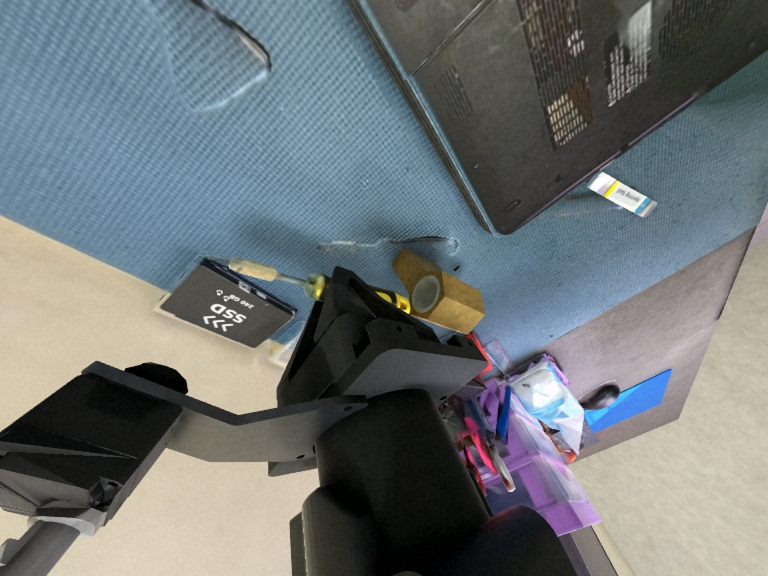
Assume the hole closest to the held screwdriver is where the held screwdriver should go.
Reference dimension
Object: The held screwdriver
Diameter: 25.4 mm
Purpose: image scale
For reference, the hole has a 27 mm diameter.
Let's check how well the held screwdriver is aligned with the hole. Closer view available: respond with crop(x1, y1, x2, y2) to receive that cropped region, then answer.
crop(320, 220, 460, 360)
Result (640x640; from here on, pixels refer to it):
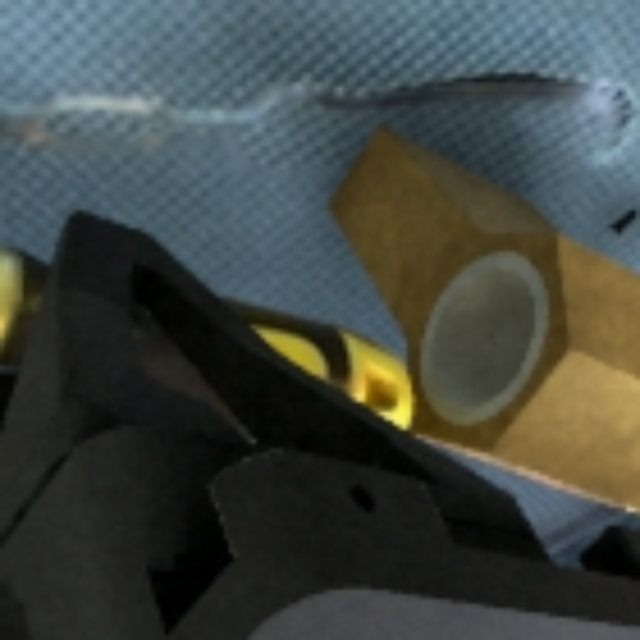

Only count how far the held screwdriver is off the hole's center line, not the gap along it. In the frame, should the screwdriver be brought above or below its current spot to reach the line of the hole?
Above

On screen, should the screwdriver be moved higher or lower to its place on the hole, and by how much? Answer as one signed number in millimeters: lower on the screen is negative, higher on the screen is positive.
+18.5 mm

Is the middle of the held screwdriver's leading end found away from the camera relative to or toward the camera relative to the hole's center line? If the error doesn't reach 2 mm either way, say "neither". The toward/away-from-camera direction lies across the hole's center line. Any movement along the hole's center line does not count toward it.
Away

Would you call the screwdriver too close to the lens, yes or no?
No

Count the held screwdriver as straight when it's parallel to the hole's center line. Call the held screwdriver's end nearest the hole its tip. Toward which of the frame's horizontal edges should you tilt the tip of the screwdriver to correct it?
Toward the bottom edge

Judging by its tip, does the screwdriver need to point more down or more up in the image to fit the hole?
down

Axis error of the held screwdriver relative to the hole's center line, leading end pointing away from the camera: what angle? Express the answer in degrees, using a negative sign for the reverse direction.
6

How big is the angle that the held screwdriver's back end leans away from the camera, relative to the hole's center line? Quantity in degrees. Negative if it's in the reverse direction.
-6
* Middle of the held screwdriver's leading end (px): (391, 409)
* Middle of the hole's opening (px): (480, 336)
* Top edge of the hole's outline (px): (508, 266)
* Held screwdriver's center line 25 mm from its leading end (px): (287, 383)
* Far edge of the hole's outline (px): (437, 322)
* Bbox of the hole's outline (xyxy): [430, 267, 535, 408]
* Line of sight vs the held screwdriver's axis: 48°
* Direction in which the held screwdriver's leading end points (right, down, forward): [0.78, 0.23, 0.58]
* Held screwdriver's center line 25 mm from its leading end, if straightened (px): (283, 369)
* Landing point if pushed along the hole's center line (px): (402, 413)
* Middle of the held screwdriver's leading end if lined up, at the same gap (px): (469, 331)
